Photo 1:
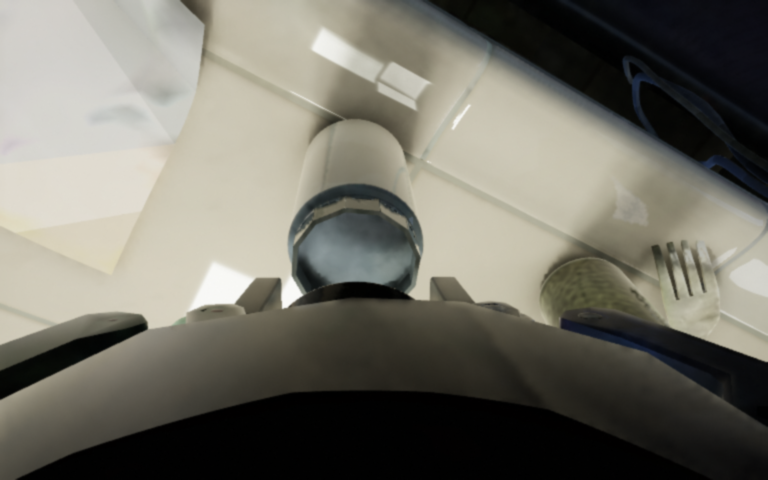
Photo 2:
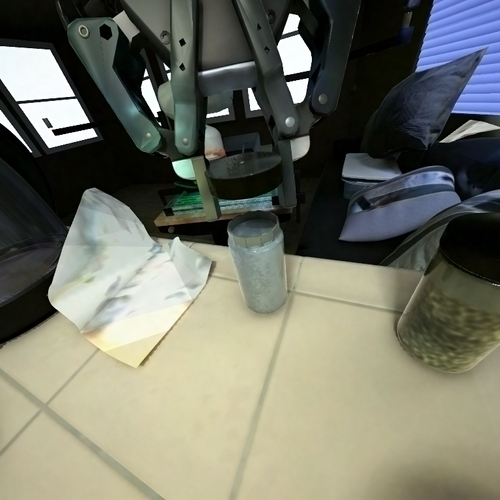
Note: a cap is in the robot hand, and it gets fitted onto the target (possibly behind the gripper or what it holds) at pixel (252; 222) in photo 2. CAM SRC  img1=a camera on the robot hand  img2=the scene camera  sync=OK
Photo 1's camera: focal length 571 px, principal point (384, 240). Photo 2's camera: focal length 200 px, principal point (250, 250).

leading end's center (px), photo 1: (356, 354)
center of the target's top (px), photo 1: (356, 266)
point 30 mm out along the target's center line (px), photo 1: (356, 328)
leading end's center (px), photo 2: (246, 183)
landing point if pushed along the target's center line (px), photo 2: (253, 227)
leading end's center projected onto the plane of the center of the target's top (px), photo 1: (355, 287)
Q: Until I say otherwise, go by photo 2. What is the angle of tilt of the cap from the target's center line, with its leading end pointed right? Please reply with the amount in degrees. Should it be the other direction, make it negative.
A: 1
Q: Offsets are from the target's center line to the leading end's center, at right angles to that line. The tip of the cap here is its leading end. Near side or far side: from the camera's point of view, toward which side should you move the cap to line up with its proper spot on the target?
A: Far side
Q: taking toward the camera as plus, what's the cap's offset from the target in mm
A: +7 mm
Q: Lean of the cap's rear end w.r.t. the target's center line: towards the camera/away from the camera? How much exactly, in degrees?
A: 1° towards
